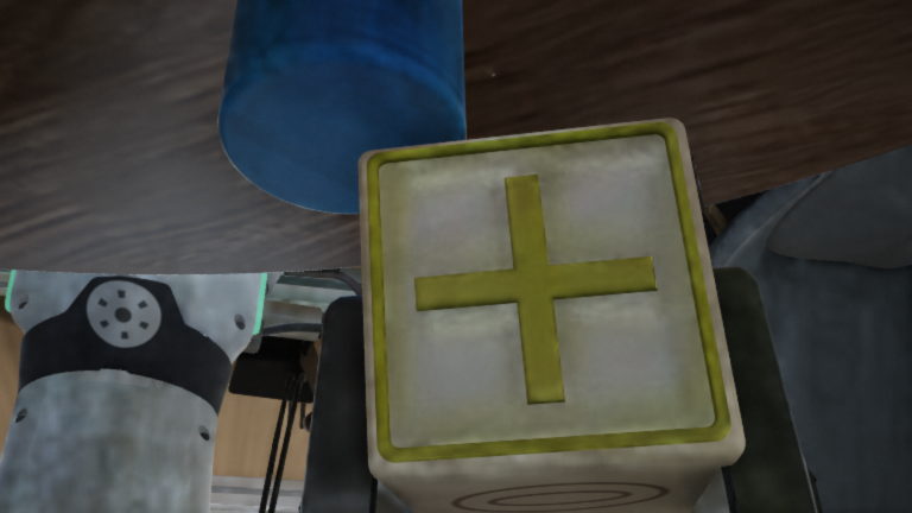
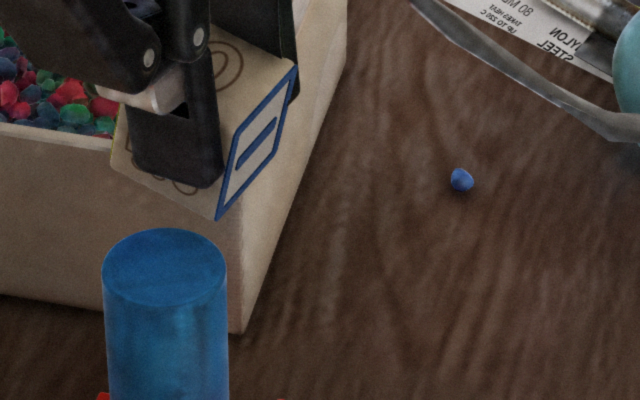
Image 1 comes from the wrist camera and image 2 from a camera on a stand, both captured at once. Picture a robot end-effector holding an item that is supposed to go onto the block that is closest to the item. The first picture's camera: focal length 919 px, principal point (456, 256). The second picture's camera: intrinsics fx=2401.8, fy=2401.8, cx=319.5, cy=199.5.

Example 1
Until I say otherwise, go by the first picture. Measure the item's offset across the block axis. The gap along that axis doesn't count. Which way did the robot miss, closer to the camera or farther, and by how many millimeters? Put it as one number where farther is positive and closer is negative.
-8.3 mm
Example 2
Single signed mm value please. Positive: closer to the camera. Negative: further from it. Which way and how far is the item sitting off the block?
8.3
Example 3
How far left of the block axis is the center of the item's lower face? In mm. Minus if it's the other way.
-20.3
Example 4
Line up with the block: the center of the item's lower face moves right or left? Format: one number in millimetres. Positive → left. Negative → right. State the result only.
20.3
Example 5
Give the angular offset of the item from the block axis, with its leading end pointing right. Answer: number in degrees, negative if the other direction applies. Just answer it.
-1
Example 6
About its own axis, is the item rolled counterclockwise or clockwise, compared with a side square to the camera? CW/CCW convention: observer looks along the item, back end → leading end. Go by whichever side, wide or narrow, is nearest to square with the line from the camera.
counterclockwise
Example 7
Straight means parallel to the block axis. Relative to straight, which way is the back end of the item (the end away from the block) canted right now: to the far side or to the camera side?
Far side
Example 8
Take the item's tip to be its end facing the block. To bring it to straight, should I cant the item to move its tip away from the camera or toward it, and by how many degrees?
Tip away from the camera, 9°
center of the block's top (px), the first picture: (343, 144)
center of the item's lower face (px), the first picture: (526, 204)
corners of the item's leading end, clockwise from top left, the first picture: (352, 140), (685, 107), (660, 254), (412, 274)
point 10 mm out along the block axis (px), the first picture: (338, 212)
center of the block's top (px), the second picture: (163, 266)
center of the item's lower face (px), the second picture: (192, 160)
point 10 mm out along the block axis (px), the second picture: (162, 234)
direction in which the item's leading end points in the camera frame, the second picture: [-0.14, 0.69, 0.71]
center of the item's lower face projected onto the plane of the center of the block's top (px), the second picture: (193, 208)
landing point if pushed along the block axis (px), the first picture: (518, 96)
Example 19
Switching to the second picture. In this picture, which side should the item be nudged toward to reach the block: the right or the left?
It should be nudged toward the left.
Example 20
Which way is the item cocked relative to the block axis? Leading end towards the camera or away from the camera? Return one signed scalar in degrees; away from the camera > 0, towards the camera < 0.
5
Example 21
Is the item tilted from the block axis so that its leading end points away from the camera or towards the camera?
away
